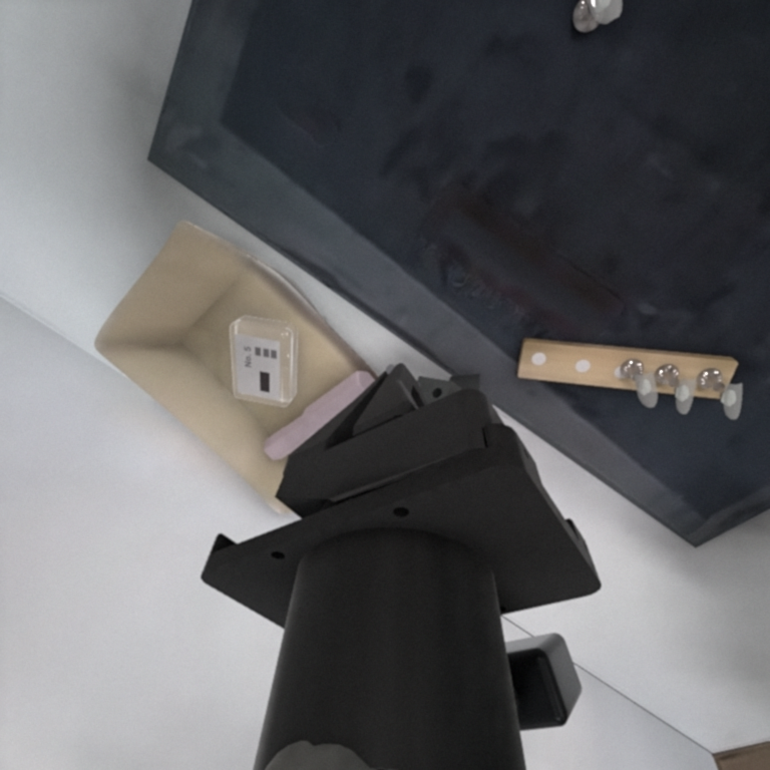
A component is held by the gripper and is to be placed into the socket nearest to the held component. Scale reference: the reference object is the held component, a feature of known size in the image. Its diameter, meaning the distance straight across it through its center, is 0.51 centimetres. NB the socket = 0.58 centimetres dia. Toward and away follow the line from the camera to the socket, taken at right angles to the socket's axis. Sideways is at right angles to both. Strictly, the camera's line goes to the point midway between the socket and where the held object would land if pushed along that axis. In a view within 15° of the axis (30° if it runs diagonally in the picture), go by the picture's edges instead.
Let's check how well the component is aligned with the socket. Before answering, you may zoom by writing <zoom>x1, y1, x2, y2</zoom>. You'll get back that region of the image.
<zoom>370, 350, 480, 460</zoom>
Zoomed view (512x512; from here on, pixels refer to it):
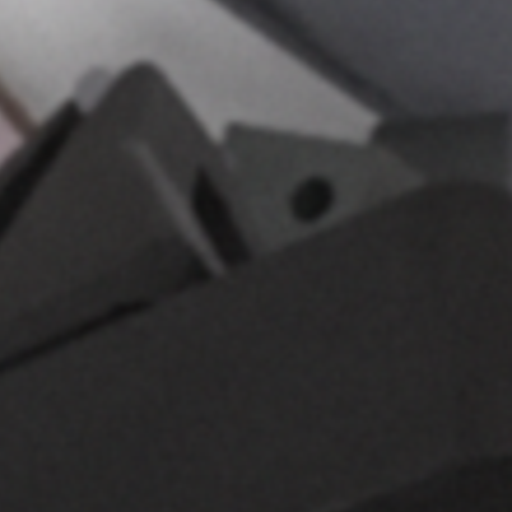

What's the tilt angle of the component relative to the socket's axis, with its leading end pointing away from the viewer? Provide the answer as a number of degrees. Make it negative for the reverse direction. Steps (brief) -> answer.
Leading end at (214, 170)
20 mm back along its center line: (126, 111)
If it were straight, that would be at (110, 100)
The difference has a component of 18.0 px toward the viewer
At about 6.98 px/mm, that's 18.0 / 6.98 = 2.6 mm
Its rear end leans asin(2.6 / 20) = 7° that way, so its leading end points away from the viewer
Answer: 7

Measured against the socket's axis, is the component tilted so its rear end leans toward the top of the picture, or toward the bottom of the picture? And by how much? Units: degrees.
0 degrees

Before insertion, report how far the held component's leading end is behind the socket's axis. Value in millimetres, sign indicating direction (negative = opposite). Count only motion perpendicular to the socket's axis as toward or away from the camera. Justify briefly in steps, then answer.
Leading end at (214, 170), socket at (312, 199)
Gap along the axis ≈ 10.3 mm
Pushed straight in, it lands at (263, 203)
Its miss has a component of 38.0 px away from the viewer
Scale that way ≈ 6.94 px/mm
Offset = 38.0 / 6.94 = 5.5 mm
Answer: 5.5

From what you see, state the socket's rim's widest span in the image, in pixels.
51

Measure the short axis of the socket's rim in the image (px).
41

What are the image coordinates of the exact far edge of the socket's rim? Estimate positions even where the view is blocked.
(295, 188)

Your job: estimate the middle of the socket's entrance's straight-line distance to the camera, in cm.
22.0 cm

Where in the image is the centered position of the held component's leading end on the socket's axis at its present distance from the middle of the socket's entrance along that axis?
(264, 166)
